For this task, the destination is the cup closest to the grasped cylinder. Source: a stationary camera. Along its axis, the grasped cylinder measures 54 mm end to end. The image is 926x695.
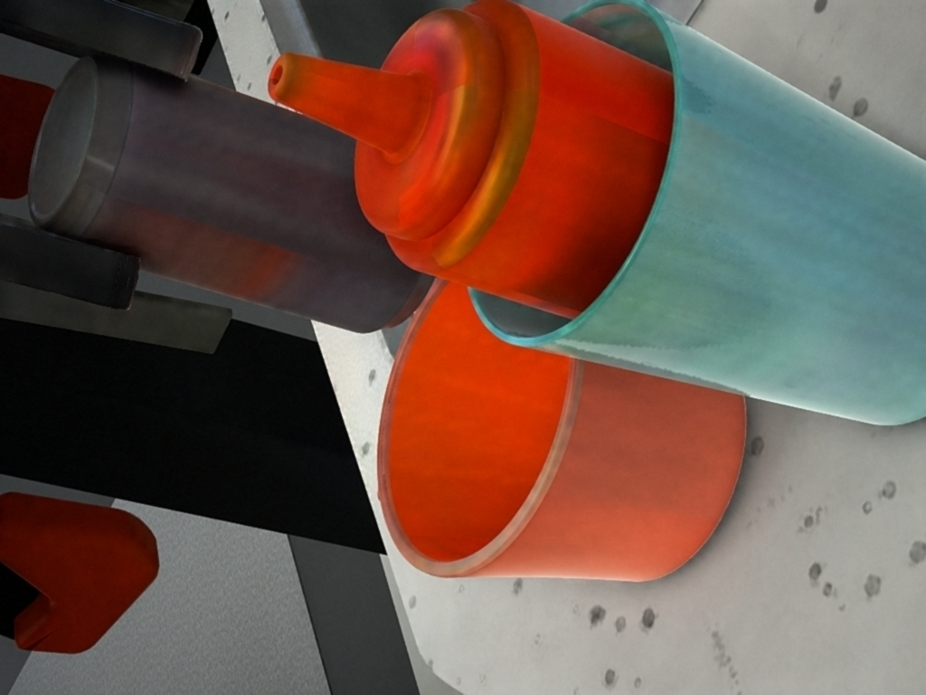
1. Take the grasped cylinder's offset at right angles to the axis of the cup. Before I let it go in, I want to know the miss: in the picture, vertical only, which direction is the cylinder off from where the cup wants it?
Up
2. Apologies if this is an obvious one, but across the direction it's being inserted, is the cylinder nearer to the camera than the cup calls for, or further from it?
nearer
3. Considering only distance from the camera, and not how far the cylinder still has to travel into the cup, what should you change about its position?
Move it farther from the camera
